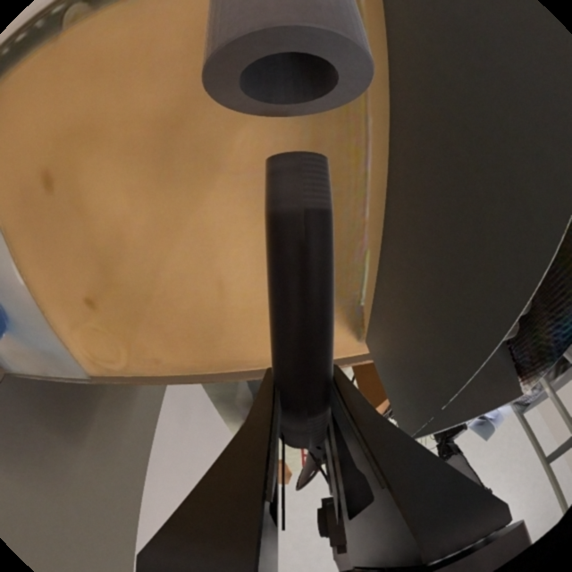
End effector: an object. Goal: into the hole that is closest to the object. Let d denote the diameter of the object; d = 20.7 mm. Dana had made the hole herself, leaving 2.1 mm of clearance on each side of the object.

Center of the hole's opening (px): (288, 81)
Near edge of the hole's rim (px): (286, 51)
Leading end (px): (296, 161)
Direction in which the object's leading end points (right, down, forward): [-0.04, -0.98, -0.18]
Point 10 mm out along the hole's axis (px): (291, 113)
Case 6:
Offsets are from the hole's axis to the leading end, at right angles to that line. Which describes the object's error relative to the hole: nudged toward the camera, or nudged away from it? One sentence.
It's nudged away from the camera.
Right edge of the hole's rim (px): (338, 80)
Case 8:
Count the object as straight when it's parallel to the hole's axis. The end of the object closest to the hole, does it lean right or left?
It leans right.
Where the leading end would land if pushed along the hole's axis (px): (293, 114)
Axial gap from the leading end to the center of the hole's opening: 16.6 mm
